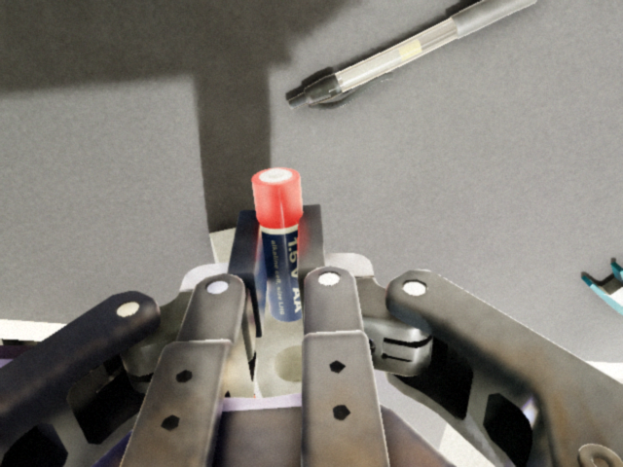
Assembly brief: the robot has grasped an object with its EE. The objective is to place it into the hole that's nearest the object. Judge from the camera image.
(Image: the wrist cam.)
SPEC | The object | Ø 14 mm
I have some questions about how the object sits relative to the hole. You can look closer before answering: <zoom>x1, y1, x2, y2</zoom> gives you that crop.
<zoom>140, 150, 450, 460</zoom>
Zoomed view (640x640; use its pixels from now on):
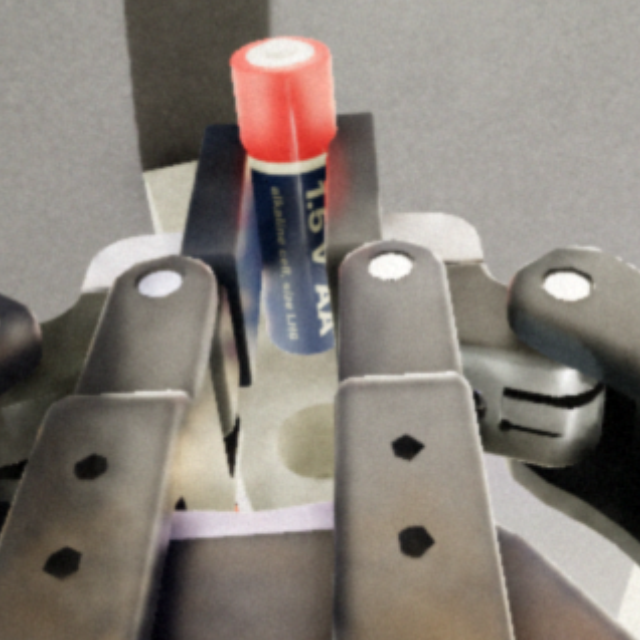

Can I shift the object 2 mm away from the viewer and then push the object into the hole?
Yes. It's already straight, so go ahead.

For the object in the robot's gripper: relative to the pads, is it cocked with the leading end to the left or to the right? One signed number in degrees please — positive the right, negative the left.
0

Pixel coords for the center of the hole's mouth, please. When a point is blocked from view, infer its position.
(324,439)

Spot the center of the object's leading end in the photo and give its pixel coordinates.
(309,330)

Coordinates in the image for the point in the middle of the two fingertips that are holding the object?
(297,177)

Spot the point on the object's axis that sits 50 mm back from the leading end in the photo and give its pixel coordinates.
(279,50)

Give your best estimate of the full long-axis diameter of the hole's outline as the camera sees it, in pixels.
100 px

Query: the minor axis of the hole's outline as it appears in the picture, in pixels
75 px

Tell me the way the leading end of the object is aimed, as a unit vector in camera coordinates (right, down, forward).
[0.06, 0.87, 0.49]

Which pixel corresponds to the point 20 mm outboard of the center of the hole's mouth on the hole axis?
(315,357)

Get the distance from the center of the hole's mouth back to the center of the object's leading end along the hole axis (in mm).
28 mm

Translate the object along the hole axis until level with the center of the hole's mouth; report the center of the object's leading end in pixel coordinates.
(322,447)

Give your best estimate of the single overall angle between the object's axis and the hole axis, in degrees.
1°
